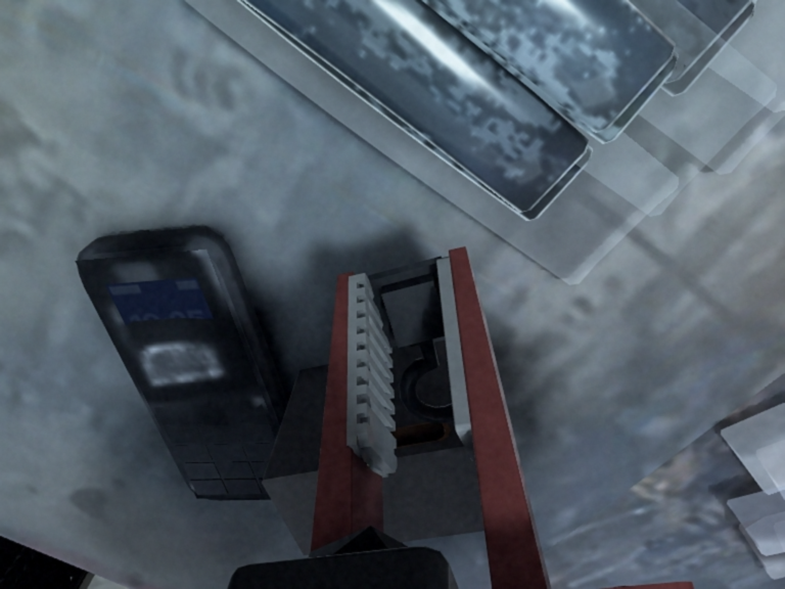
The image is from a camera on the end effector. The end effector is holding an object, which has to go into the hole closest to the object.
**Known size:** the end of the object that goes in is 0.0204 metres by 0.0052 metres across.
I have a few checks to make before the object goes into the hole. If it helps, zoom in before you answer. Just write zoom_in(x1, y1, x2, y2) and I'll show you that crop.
zoom_in(300, 170, 630, 500)
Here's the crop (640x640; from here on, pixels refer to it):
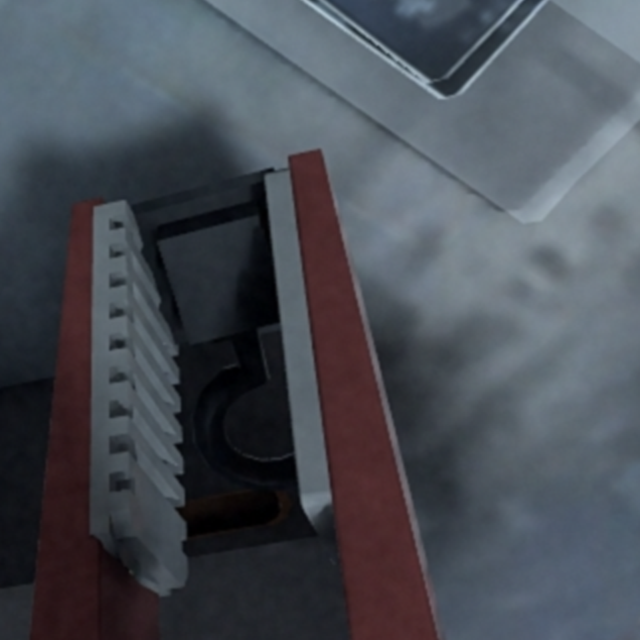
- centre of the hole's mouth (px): (206, 516)
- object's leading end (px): (287, 487)
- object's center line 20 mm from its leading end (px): (250, 360)
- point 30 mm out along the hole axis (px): (142, 350)
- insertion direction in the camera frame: [0.29, 0.84, 0.46]
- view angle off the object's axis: 55°
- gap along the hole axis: 7 mm
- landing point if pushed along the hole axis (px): (299, 524)
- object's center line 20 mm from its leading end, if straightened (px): (249, 370)
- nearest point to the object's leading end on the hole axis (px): (192, 481)

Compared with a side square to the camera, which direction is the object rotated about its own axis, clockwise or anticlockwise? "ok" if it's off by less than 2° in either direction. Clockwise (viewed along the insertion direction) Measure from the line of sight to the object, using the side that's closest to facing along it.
clockwise

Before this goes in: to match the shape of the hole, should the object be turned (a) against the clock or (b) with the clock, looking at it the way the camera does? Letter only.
b

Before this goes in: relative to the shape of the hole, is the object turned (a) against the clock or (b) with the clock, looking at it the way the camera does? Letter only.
a

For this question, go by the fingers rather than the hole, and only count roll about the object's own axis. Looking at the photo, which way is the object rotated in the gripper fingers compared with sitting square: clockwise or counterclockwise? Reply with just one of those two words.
counterclockwise

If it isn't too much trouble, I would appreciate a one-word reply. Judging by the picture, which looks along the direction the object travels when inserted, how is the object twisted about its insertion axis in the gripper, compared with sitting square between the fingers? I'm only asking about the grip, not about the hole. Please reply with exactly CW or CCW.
CCW

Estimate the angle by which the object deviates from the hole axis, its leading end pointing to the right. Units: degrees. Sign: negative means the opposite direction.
-2

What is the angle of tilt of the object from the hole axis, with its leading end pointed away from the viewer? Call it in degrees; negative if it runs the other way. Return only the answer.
-6

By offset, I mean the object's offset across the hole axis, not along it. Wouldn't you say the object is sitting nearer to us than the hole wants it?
Yes
